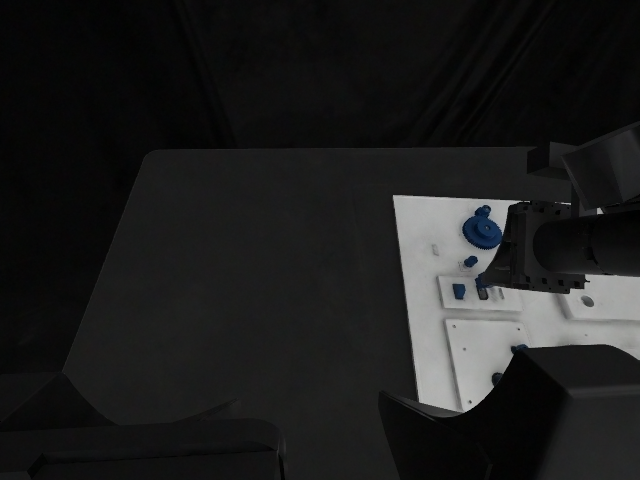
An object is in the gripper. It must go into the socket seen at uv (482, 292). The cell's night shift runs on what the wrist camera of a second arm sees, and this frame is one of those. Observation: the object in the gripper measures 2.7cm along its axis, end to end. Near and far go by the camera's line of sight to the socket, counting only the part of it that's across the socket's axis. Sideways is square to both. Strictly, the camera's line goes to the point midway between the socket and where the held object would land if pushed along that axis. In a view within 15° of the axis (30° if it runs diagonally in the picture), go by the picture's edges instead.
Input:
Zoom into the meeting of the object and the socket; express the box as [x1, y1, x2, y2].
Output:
[430, 240, 530, 340]
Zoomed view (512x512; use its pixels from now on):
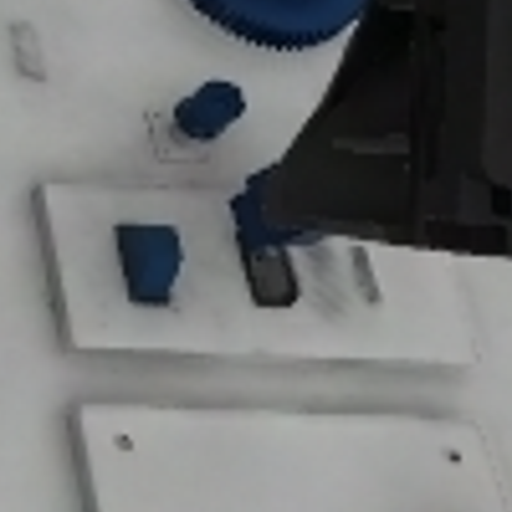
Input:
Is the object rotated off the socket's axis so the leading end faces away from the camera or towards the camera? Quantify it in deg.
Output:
Hard to tell from this view: probably between 30° towards and 3° away. I'd look again from closer, or from another side.
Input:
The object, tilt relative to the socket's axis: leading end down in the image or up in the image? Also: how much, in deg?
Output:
Unclear from this view: probably between 31° up and 2° down. I'd look again from closer, or from another side.
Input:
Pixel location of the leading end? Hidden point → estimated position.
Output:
(249, 225)
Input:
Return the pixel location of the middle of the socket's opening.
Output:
(268, 268)
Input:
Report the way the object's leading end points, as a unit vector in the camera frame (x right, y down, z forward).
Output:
[-0.15, 0.47, 0.87]
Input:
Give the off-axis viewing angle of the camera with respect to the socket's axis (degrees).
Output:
37°
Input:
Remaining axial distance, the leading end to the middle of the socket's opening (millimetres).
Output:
2.8 mm
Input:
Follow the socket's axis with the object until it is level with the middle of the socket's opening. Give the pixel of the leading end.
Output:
(244, 228)
